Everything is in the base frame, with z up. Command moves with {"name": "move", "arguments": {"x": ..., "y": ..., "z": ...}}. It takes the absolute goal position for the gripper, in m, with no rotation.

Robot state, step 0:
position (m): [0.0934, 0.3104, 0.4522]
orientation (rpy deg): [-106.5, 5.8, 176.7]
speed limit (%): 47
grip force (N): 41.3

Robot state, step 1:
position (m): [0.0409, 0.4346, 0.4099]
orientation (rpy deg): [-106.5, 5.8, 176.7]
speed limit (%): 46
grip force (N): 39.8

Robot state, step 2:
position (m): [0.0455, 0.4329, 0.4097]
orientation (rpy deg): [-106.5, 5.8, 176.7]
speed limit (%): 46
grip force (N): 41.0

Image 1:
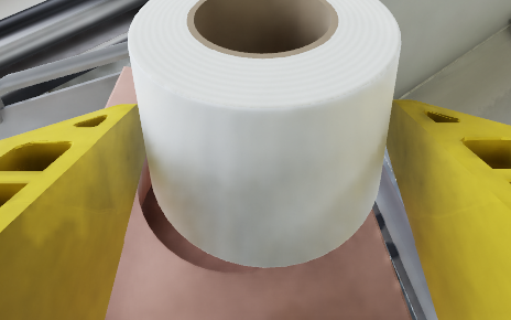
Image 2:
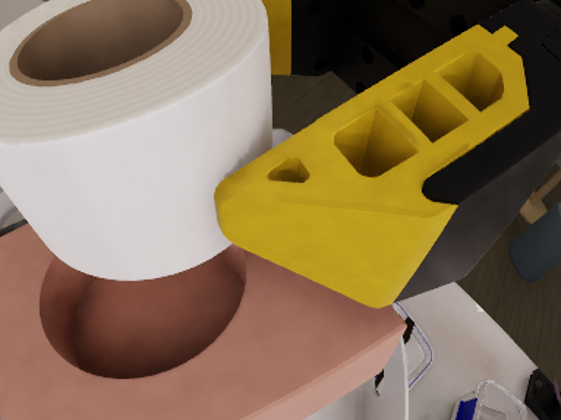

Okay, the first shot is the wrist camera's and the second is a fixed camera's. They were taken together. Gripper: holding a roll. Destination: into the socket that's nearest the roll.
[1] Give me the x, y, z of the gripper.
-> [0.0455, 0.4329, 0.4097]
